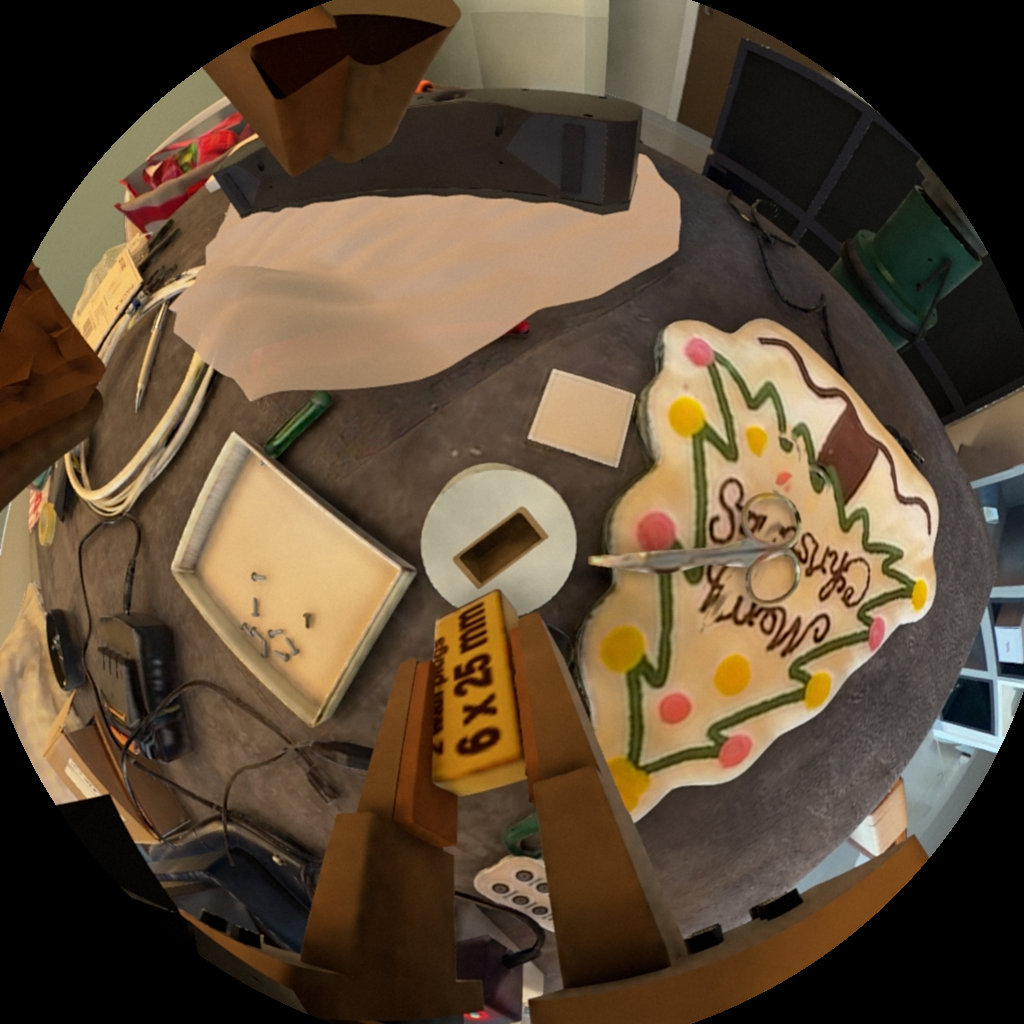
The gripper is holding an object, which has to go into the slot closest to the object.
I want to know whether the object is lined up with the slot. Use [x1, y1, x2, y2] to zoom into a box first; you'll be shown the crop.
[220, 370, 650, 800]
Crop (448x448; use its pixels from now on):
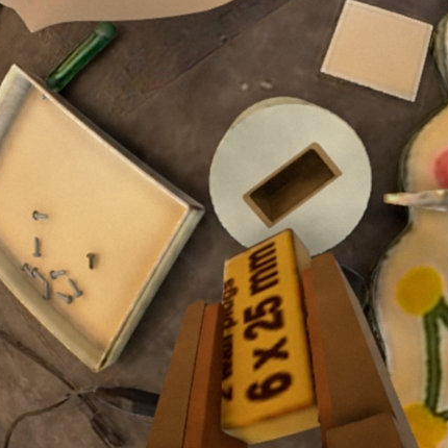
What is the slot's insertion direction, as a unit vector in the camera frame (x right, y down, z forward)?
[-0.11, -0.17, 0.98]
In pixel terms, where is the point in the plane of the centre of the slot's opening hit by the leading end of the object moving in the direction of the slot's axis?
(265, 235)
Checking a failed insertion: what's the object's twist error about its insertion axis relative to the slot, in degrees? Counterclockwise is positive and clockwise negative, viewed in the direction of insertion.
-5°
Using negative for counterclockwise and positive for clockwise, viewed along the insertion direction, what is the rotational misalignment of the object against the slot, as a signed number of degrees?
+5°
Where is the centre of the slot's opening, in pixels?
(291, 185)
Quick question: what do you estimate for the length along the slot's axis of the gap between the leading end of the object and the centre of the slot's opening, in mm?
9.4 mm
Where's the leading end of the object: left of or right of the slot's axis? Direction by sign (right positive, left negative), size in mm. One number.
-8.1
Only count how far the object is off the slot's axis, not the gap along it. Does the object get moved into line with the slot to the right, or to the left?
right
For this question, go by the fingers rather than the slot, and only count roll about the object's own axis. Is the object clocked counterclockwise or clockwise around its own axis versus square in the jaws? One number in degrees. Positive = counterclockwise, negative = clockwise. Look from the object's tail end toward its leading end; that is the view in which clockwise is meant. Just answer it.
+6
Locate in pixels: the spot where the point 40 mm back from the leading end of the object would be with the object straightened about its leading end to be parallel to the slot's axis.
(273, 377)
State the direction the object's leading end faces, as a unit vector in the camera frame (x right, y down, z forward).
[-0.10, -0.42, 0.90]
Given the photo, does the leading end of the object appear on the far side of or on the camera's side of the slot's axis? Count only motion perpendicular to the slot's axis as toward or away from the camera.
far side
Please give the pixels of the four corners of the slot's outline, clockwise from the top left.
(247, 195), (313, 145), (335, 175), (271, 223)
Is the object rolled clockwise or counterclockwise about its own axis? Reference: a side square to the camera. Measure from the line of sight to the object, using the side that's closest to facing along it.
counterclockwise
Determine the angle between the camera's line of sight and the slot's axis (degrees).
16°
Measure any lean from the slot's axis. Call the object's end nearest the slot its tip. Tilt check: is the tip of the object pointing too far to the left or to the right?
right
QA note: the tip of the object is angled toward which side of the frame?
Right
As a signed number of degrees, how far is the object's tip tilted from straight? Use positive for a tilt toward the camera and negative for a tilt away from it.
+15°
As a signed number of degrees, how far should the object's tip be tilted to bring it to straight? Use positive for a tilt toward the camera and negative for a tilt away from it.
-15°
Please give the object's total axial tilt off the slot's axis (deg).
15°
